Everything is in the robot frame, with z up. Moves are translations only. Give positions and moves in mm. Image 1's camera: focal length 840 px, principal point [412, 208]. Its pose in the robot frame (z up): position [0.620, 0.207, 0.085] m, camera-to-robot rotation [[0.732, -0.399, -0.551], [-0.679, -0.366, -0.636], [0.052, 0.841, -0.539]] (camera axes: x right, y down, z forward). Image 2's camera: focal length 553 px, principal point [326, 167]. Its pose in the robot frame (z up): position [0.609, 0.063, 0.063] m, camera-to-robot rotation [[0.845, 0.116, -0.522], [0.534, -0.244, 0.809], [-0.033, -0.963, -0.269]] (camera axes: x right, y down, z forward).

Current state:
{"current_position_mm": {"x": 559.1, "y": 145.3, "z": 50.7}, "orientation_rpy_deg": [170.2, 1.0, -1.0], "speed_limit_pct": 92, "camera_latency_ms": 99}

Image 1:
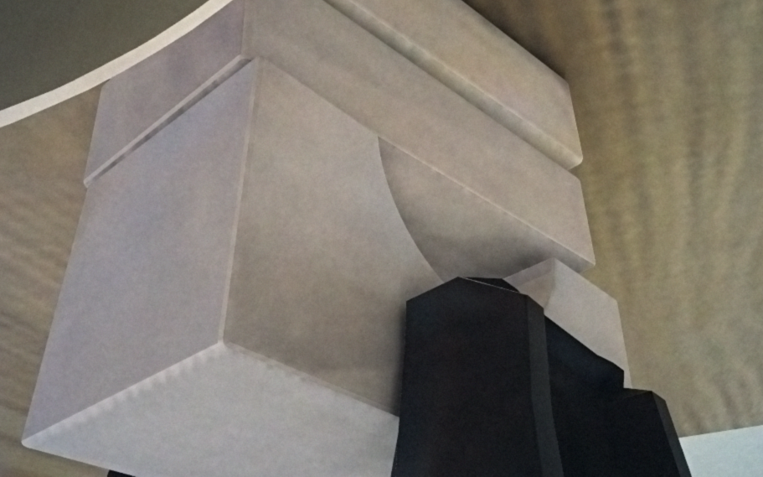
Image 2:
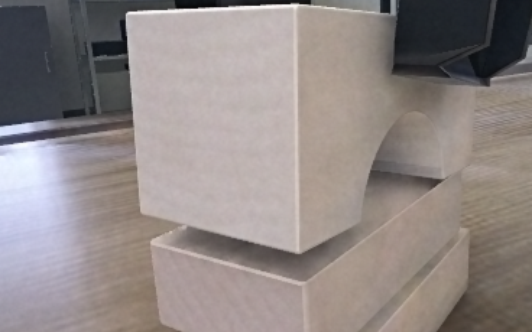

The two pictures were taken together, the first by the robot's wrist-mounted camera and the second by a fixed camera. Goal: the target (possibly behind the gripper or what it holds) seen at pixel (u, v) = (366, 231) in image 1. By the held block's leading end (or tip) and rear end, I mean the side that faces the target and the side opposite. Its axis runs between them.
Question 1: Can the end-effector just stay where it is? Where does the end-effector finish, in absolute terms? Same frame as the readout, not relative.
{"x": 559.1, "y": 145.3, "z": 50.7}
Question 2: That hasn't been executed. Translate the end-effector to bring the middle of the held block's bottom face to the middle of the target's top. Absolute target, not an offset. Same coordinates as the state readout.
{"x": 557.8, "y": 146.3, "z": 48.2}
